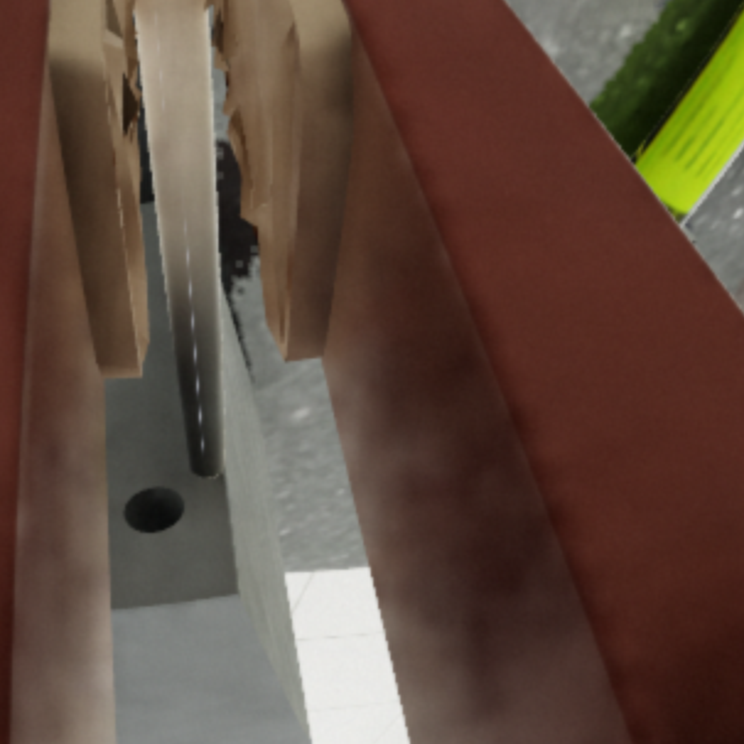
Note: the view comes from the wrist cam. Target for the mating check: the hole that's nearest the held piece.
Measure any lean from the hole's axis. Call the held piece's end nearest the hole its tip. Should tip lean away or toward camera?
toward
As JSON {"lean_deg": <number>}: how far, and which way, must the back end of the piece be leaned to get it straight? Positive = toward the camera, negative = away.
{"lean_deg": -3}
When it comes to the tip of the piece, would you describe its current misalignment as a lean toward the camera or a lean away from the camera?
Away
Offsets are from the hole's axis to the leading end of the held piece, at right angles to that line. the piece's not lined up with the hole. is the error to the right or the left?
to the right
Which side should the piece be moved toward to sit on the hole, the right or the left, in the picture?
left
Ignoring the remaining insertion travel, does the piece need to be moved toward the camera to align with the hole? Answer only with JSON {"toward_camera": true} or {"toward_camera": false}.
{"toward_camera": true}
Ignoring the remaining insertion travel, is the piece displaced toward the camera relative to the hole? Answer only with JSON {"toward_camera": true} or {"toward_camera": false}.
{"toward_camera": false}
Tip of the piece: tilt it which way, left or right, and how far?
9° to the right
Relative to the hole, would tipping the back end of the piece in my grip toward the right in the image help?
No
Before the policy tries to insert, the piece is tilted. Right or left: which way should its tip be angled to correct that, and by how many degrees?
Right, 9 degrees
